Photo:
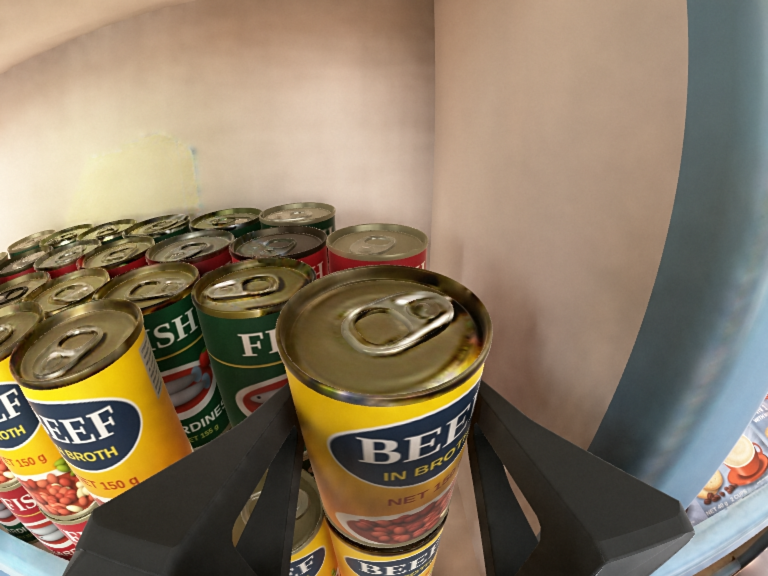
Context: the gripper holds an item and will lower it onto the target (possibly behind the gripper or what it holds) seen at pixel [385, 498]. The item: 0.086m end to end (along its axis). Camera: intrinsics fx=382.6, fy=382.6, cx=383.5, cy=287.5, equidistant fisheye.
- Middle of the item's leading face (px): (386,488)
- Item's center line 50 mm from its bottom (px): (385,412)
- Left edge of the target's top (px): (321,497)
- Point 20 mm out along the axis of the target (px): (385,471)
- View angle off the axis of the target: 33°
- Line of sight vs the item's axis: 28°
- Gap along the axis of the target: 8 mm
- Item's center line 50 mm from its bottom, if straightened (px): (385,399)
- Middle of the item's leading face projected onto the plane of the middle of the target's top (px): (386,499)
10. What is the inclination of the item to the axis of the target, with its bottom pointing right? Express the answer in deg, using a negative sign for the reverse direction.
0
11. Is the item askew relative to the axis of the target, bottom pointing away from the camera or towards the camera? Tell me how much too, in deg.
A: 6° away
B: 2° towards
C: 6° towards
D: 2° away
A
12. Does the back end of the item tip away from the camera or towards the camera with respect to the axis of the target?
Towards
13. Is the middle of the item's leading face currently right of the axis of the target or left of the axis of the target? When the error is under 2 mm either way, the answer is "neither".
neither
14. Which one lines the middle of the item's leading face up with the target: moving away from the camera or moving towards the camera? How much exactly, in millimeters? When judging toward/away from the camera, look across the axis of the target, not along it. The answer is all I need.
0 mm
